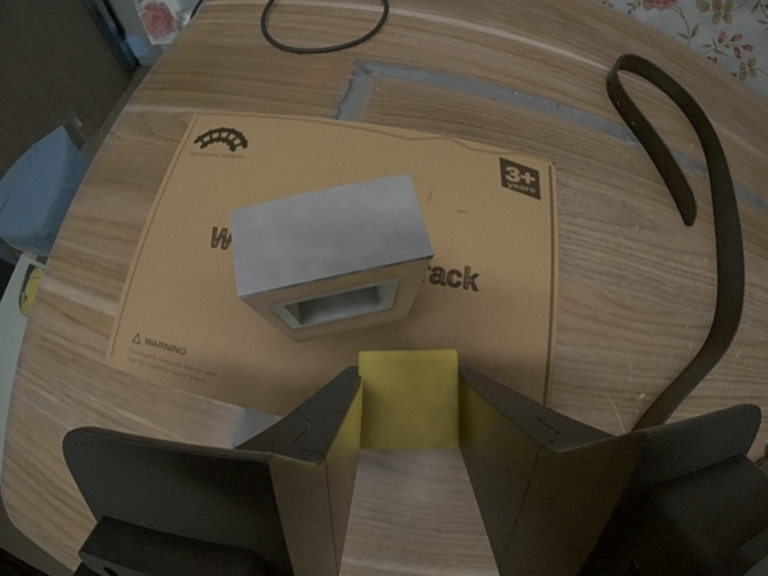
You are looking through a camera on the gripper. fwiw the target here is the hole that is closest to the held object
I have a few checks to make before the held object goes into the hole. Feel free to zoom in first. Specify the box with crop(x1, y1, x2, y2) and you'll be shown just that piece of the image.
crop(200, 200, 560, 560)
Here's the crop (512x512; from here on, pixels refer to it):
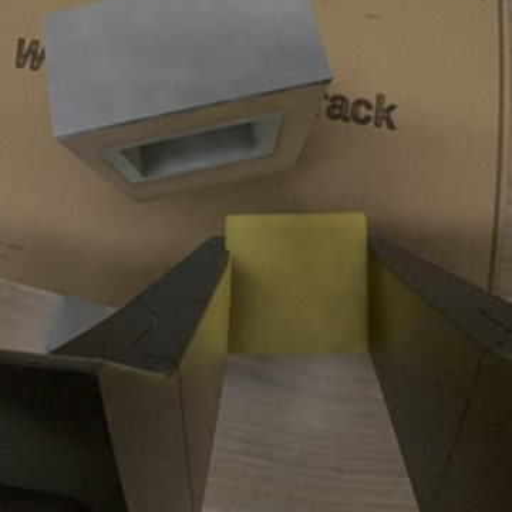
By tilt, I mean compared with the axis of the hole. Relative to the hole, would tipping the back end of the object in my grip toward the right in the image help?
Yes
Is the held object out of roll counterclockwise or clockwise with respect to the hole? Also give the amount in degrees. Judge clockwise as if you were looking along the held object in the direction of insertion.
Counterclockwise, 7.8°
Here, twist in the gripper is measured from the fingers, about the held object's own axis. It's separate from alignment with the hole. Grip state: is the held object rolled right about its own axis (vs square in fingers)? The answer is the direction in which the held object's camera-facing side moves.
No
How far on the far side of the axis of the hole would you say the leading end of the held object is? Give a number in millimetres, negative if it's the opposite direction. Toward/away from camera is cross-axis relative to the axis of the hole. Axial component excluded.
0.8
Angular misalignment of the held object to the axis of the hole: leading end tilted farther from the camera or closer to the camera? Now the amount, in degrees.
Farther, 0.7°
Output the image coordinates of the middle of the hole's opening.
(197, 152)
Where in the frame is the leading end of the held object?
(297, 220)
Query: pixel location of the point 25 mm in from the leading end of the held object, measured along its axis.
(298, 344)
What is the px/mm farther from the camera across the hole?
1.3
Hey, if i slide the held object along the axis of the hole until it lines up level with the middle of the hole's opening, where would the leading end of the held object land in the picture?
(276, 135)
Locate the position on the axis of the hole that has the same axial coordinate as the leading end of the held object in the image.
(216, 239)
